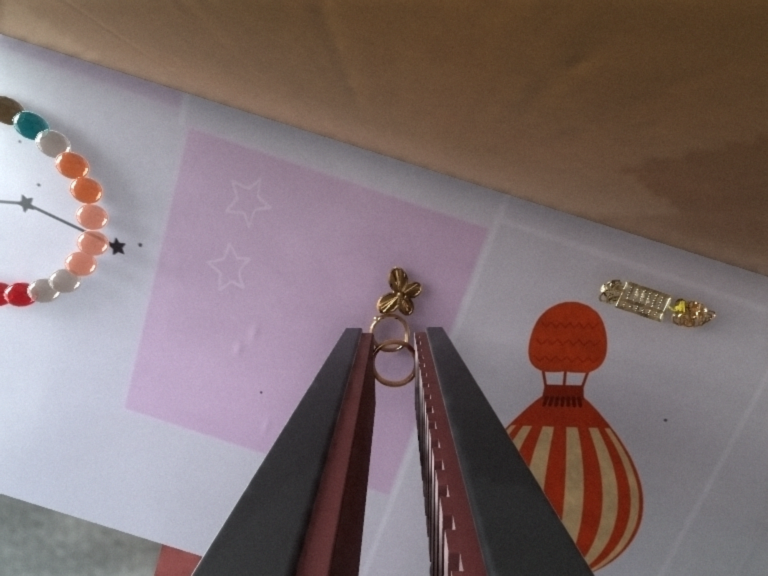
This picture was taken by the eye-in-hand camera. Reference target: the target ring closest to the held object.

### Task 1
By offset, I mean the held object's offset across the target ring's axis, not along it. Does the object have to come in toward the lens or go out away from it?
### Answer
in

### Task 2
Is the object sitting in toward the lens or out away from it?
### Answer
out

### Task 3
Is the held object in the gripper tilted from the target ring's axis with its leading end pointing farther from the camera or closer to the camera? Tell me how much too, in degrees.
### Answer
0°

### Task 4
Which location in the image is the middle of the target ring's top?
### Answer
[388, 333]

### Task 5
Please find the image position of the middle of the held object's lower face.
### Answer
[395, 361]

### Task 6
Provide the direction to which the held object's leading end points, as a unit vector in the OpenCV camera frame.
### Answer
[0.03, -0.15, 0.99]

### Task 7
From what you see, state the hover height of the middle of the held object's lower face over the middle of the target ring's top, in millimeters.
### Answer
19.0

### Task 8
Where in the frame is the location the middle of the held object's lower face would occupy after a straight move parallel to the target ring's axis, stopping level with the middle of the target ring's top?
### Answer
[395, 339]

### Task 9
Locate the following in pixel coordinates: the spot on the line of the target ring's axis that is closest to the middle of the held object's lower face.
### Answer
[386, 353]

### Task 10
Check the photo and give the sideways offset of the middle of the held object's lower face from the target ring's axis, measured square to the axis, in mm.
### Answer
3.1
